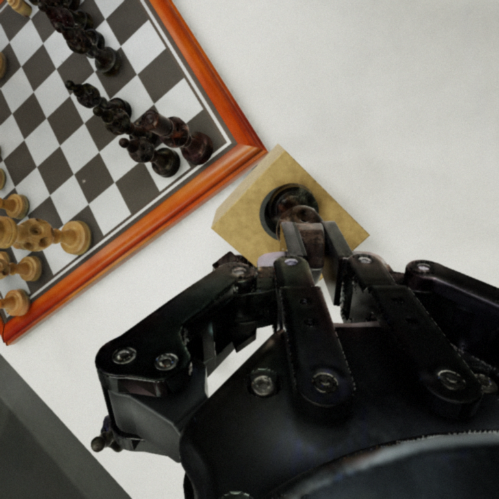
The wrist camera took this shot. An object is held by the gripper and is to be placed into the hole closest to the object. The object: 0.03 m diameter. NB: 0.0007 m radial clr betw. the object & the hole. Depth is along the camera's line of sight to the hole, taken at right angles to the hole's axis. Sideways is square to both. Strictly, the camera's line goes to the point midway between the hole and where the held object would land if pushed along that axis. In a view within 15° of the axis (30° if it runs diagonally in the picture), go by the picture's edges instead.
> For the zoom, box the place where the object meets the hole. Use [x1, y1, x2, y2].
[230, 180, 360, 310]
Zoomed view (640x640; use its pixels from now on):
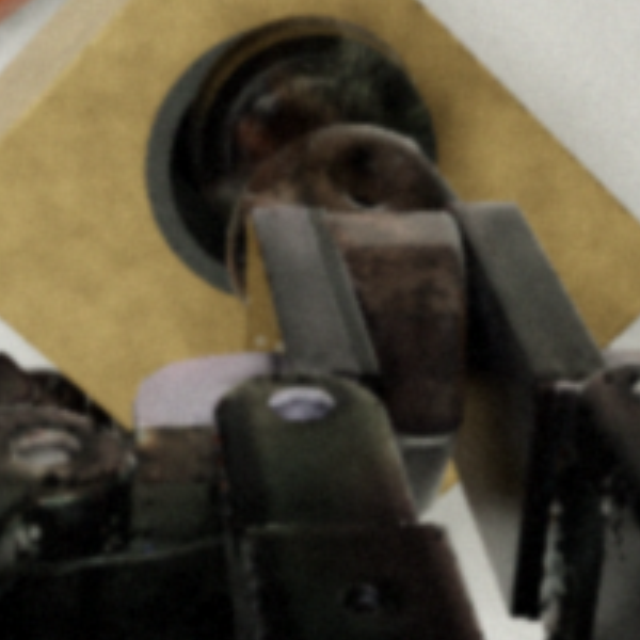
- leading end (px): (304, 130)
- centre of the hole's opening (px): (291, 167)
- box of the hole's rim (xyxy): [169, 46, 412, 282]
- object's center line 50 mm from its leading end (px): (367, 250)
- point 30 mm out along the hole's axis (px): (320, 236)
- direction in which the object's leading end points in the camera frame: [-0.02, -0.35, 0.94]
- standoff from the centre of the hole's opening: 0.6 mm
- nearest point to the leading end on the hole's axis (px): (291, 168)
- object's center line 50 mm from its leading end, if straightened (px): (363, 249)
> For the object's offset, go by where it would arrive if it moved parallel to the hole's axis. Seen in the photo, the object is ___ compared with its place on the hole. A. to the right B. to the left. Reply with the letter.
A
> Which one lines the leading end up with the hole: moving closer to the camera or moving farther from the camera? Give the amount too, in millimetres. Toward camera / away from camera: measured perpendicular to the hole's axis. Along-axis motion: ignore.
farther, 3.9 mm
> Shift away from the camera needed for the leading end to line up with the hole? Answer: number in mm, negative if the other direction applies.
+3.9
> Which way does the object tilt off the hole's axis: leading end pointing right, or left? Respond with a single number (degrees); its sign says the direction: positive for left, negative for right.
+0.4
